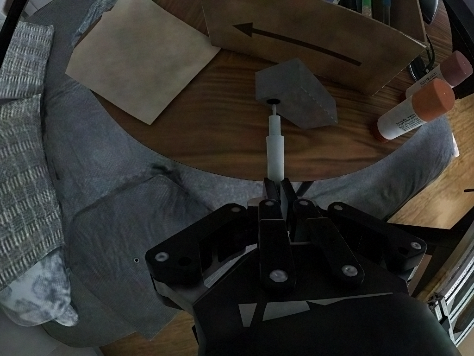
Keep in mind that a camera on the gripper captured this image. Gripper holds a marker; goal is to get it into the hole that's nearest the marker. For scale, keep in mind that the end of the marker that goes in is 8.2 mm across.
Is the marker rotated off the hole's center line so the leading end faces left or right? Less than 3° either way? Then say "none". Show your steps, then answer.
Leading end at (274, 103)
50 mm back along its center line: (275, 171)
If it were straight, that would be at (275, 170)
The difference has a component of 0.1 px right
At about 1.43 px/mm, that's 0.1 / 1.43 = 0.1 mm
Its rear end leans asin(0.1 / 50) = 0° that way
=> none
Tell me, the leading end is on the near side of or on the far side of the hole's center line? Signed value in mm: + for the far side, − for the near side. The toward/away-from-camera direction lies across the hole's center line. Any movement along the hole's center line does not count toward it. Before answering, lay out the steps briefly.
Leading end at (274, 103), hole at (273, 101)
Gap along the axis ≈ 1.0 mm
Pushed straight in, it lands at (273, 102)
Its miss has a component of 1.0 px to the far side
Scale that way ≈ 0.57 px/mm
Offset = 1.0 / 0.57 = 1.8 mm
=> 1.8
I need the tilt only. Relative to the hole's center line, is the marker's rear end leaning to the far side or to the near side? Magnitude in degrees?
Far side, 5°
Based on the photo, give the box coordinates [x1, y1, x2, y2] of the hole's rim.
[266, 98, 280, 104]
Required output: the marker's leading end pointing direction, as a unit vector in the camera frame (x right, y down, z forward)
[0.00, -1.00, 0.05]
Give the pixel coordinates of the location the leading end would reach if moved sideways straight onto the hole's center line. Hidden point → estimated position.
(273, 102)
